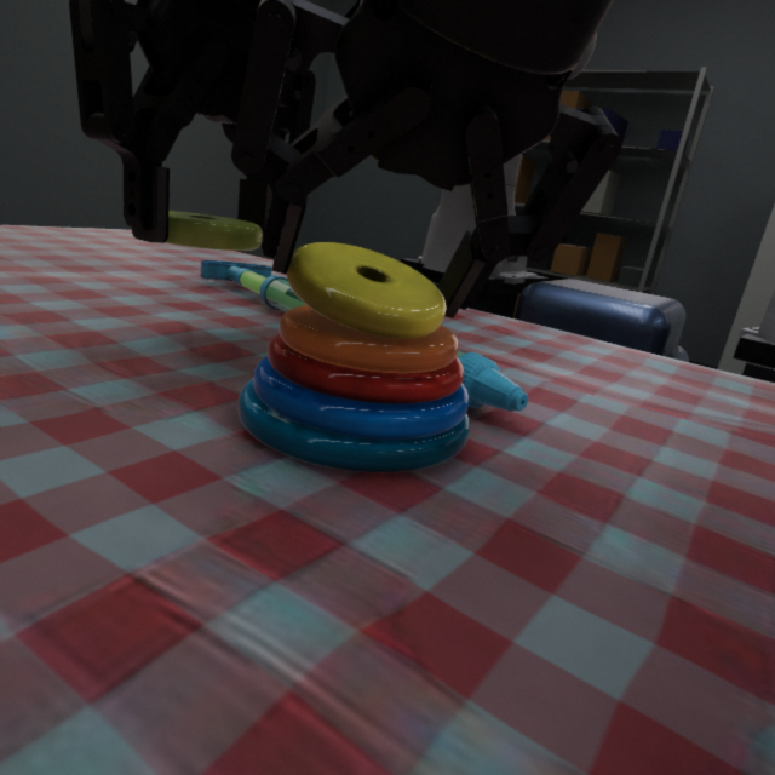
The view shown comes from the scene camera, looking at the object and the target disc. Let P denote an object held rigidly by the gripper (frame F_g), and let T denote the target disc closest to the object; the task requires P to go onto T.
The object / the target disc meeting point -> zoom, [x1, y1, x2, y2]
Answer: [220, 220, 630, 630]
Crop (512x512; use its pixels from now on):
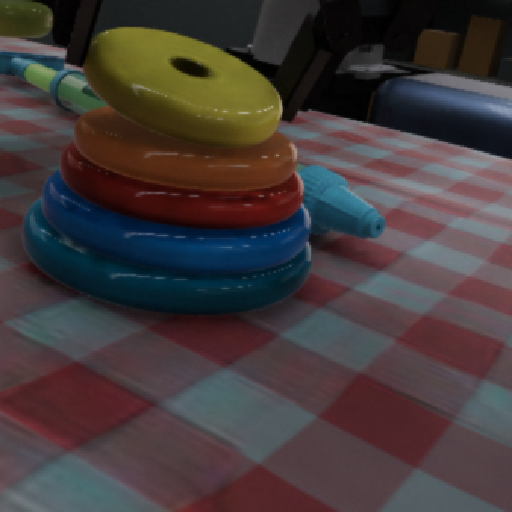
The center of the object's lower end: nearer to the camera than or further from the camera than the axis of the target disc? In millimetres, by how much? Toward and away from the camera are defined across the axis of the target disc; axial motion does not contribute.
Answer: Can't tell exactly from this view: probably between 9.0 mm nearer and 4.0 mm further. A closer look or another angle would help.
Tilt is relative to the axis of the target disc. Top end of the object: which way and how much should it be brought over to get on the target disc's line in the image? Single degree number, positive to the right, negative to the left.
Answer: -11°
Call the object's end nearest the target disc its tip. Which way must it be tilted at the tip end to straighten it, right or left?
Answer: right
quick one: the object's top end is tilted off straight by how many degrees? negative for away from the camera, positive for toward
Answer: +12°
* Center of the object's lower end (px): x=179, y=100
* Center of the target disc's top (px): x=188, y=127
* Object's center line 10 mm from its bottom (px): x=187, y=76
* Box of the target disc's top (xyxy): [81, 103, 294, 157]
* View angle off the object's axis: 68°
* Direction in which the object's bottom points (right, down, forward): [-0.32, 0.81, 0.49]
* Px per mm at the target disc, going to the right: 2.6
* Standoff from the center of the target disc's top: 10.9 mm
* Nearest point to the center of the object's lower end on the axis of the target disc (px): x=192, y=99
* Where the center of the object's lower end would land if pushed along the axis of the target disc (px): x=175, y=128
